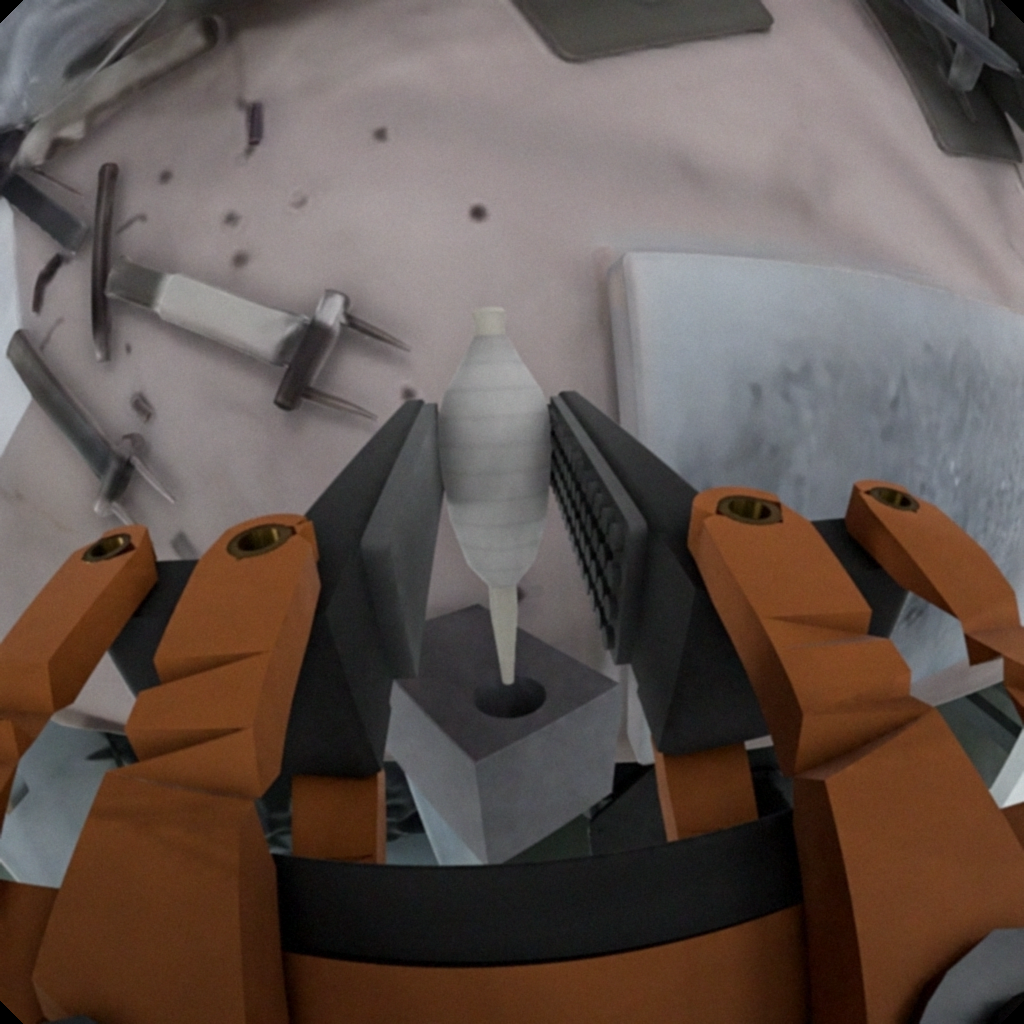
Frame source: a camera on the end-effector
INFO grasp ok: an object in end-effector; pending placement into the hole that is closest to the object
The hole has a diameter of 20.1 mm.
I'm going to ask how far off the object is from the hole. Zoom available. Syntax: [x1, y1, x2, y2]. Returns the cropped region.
[300, 430, 700, 830]
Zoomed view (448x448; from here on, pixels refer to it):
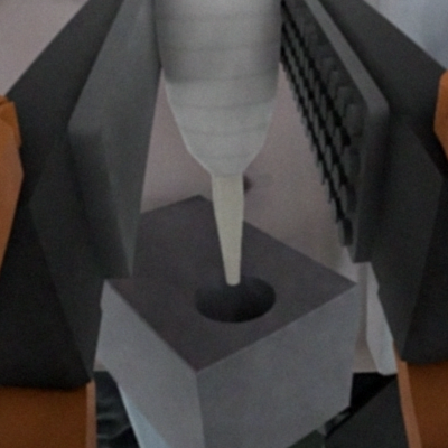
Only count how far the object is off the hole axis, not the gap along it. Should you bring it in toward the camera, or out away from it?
Out away from it
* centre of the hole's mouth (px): (234, 297)
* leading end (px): (233, 281)
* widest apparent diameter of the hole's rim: 83 px
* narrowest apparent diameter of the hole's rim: 48 px
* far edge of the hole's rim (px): (233, 274)
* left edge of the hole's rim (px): (192, 299)
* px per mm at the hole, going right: 4.2
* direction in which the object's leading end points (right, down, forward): [0.04, 0.97, 0.25]
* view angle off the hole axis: 53.7°
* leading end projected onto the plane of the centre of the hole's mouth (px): (234, 304)
